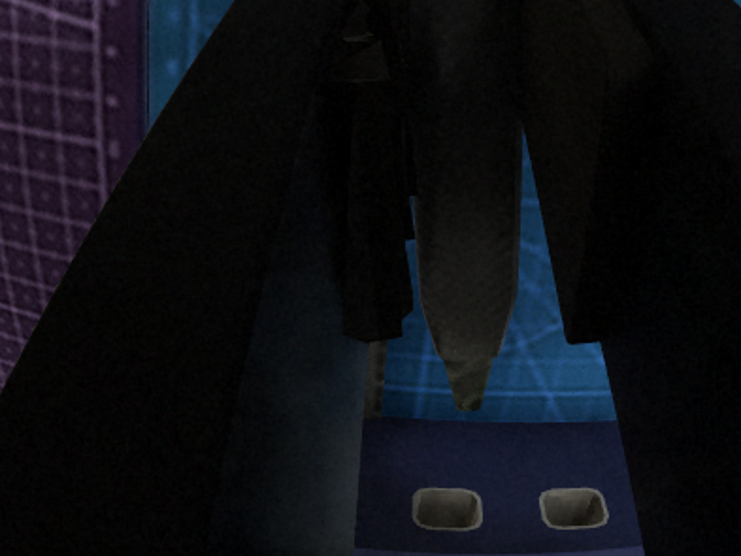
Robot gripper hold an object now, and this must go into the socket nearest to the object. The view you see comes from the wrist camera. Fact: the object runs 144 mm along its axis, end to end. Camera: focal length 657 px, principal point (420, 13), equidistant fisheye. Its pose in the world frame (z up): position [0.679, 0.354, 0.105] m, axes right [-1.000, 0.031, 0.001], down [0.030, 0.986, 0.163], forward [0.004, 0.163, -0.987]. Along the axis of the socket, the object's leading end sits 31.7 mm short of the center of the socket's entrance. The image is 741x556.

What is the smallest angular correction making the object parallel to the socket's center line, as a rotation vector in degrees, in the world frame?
[7, -1, -8]
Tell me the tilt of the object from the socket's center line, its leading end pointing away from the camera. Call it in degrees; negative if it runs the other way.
+9
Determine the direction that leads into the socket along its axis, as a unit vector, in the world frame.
[0.12, 0.99, 0.00]
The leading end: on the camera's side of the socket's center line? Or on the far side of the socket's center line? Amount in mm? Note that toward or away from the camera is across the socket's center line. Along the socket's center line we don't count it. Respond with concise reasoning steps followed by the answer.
Leading end at (468, 409), socket at (447, 508)
Gap along the axis ≈ 31.7 mm
Pushed straight in, it lands at (447, 515)
Its miss has a component of 7.0 px towards the camera
Scale that way ≈ 3.67 px/mm
Offset = 7.0 / 3.67 = 1.9 mm
So: camera's side, 1.9 mm
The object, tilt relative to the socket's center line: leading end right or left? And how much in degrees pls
right, 6 deg
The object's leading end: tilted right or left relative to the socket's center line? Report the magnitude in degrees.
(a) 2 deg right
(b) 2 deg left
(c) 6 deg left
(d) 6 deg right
d
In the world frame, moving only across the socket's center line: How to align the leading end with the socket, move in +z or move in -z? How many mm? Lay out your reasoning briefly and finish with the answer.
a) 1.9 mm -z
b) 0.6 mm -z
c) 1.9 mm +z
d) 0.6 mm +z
Move right ≈ -0.3 mm, along [-0.98, 0.12, 0.18]
Move away from the camera ≈ 1.9 mm, along [-0.18, 0.02, -0.98]
z: -0.3 × 0.18 + 1.9 × -0.98 = -1.9 mm
So: a
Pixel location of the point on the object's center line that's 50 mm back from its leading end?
(465, 163)
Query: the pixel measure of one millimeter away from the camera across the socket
3.6
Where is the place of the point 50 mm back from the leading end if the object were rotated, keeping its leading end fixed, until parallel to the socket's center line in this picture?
(511, 143)
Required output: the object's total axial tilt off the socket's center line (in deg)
11 deg
